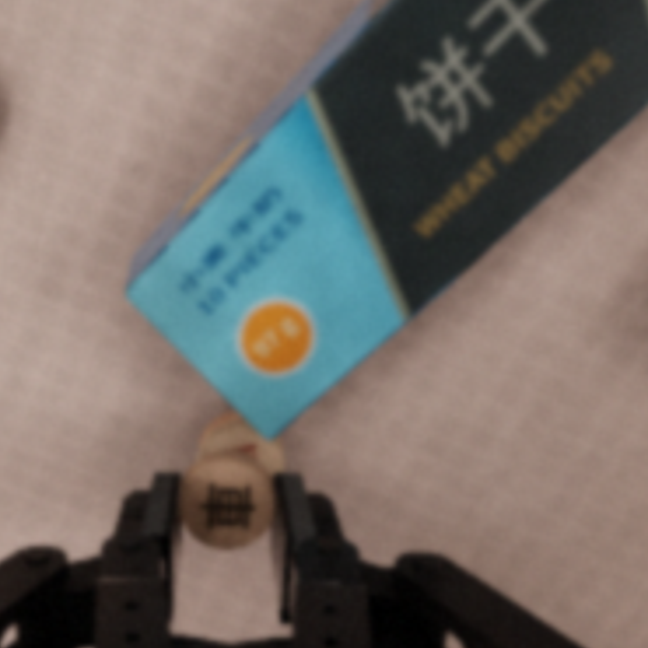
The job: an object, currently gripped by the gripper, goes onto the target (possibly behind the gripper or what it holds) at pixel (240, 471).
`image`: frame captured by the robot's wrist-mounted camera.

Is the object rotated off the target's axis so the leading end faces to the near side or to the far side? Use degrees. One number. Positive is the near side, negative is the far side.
-2

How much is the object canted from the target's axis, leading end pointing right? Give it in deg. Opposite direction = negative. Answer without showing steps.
-1
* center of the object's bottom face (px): (226, 492)
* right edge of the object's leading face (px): (273, 492)

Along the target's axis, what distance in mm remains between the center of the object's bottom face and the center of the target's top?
Hard to tell at this size: probably 14 to 37 mm. A closer look would settle it.
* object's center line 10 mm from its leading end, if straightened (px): (226, 507)
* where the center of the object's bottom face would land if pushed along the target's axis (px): (227, 470)
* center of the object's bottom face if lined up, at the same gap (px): (241, 493)
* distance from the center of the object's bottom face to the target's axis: 3.8 mm
